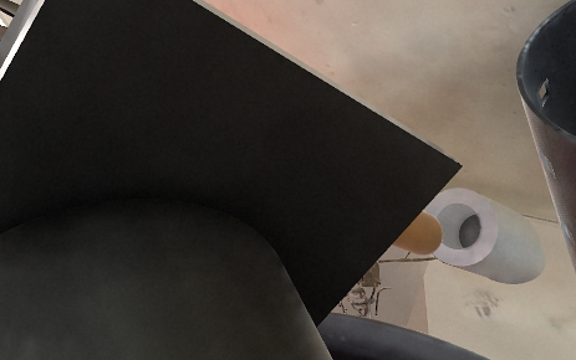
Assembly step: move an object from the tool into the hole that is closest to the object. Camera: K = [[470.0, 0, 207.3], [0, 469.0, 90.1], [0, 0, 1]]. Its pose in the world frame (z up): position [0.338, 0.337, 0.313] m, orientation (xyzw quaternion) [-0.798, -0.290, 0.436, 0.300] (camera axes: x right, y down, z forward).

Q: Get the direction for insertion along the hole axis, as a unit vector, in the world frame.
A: [0.00, 0.45, -0.89]
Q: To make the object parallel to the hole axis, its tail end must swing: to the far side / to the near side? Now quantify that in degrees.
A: Near side, 2.4 deg
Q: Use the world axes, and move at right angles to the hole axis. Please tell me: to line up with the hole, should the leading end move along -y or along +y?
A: +y
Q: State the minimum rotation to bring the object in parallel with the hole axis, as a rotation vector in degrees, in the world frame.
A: [2, 2, 1]
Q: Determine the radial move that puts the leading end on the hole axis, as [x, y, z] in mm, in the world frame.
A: [-6.0, 9.2, 4.6]
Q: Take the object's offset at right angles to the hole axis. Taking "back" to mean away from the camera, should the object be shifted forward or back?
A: back
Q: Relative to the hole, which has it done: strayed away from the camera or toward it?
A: toward
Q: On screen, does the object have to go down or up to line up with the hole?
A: Up
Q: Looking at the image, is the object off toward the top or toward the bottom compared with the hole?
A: It's off toward the bottom of the image.
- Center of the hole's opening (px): (457, 226)
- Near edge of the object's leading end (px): (443, 242)
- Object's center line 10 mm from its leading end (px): (414, 230)
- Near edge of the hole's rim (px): (480, 234)
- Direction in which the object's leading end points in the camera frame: [0.80, 0.40, 0.45]
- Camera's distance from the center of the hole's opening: 31.2 cm
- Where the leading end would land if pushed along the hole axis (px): (459, 247)
